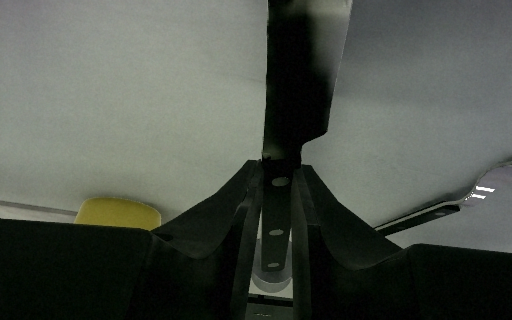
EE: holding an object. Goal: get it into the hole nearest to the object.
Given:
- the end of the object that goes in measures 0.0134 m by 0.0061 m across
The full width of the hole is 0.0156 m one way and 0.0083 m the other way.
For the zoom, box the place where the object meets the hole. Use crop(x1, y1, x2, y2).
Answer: crop(230, 220, 330, 320)
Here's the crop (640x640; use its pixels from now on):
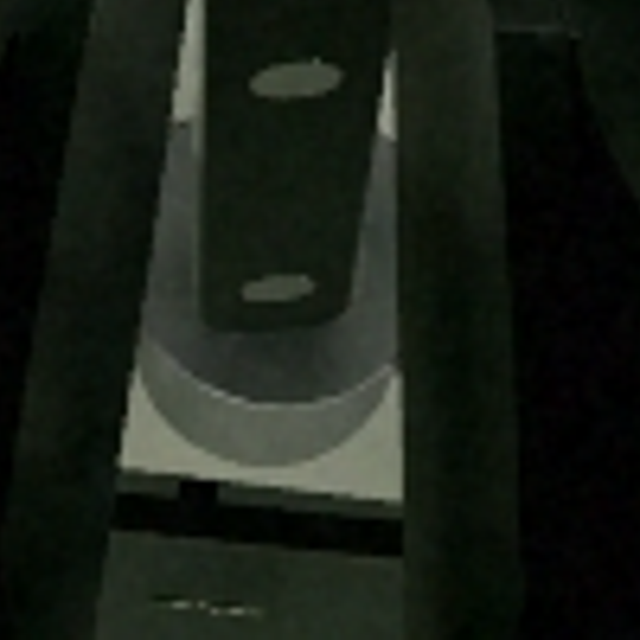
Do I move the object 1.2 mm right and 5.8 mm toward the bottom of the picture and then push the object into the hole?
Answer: Not yet. That move goes the wrong way. Tilt the object's tail end 8.1 degrees toward the bottom of the picture, pivoting on its leading end. Twist it 10.8 degrees clockwise, as seen from its tail end. Shift the object 1.2 mm right and 5.8 mm toward the top of the picture. Then slide it straight in.
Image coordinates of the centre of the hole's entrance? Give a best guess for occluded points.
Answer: [280, 245]
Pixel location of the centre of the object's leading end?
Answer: [269, 306]
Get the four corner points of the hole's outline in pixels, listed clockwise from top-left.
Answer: [198, 191], [369, 207], [364, 301], [189, 284]
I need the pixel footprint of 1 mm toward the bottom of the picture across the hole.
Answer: 11.2
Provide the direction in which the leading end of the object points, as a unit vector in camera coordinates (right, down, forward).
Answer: [0.01, 0.53, 0.85]
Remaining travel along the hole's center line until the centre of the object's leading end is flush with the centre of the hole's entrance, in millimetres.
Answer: Unclear when looking along the axis: probably 0 to 20 mm. A side view would help.
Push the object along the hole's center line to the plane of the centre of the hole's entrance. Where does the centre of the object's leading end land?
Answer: [268, 311]
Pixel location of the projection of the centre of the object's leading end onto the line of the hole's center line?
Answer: [281, 239]
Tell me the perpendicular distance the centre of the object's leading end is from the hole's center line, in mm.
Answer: 5.9
